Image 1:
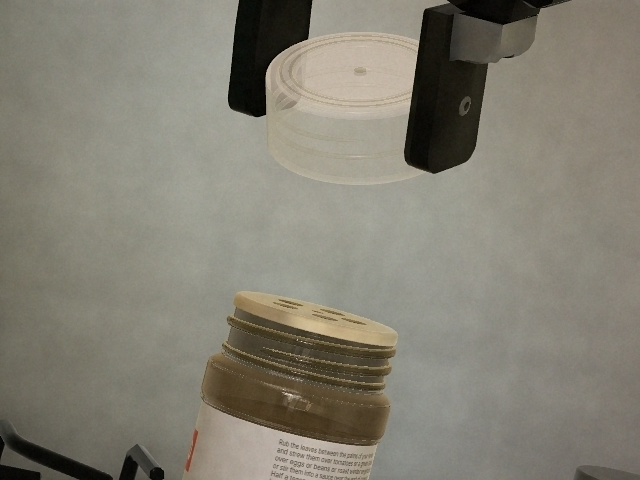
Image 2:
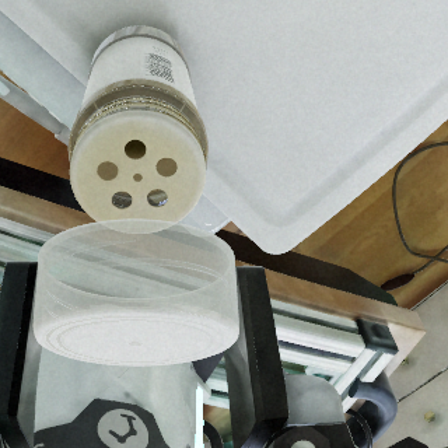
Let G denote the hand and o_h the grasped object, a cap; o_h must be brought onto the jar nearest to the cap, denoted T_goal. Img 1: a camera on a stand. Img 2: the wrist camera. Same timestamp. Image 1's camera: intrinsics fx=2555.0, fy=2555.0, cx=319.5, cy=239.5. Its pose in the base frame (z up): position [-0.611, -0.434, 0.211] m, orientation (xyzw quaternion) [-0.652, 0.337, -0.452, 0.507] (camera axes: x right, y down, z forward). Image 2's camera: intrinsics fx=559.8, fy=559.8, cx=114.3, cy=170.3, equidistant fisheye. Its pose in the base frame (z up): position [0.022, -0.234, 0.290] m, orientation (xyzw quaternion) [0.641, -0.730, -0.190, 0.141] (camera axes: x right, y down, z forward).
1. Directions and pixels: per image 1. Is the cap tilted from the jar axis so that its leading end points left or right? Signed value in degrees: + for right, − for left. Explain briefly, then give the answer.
Leading end at [360, 140]
10 mm back along its center line: [360, 102]
If it were straight, that would be at [371, 98]
The difference has a component of 9.8 px left
At about 4.31 px/mm, that's 9.8 / 4.31 = 2.3 mm
Its back end leans asin(2.3 / 10) = 13° that way, so its leading end points right
So: 13
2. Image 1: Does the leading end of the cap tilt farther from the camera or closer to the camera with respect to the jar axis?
Farther
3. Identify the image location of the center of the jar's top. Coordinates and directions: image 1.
[317, 311]
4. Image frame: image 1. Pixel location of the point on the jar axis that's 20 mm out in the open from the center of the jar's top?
[339, 228]
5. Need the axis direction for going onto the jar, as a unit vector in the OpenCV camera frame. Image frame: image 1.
[-0.25, 0.97, 0.08]
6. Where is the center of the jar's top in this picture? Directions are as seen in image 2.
[137, 178]
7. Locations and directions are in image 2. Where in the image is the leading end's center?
[136, 265]
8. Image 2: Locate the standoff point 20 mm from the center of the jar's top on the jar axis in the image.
[137, 215]
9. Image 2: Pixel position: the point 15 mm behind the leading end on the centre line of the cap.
[135, 329]
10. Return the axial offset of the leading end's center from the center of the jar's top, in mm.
41.3 mm
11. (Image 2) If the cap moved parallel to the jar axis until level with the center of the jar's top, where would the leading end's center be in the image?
[137, 178]
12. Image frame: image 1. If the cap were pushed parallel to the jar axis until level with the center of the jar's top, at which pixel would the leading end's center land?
[316, 311]
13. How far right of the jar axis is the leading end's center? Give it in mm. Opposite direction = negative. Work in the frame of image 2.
-0.2
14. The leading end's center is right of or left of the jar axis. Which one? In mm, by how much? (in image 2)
Left, 0.2 mm
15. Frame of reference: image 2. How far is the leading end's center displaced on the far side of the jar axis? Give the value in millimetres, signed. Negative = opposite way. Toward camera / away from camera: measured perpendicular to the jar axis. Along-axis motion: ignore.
0.0
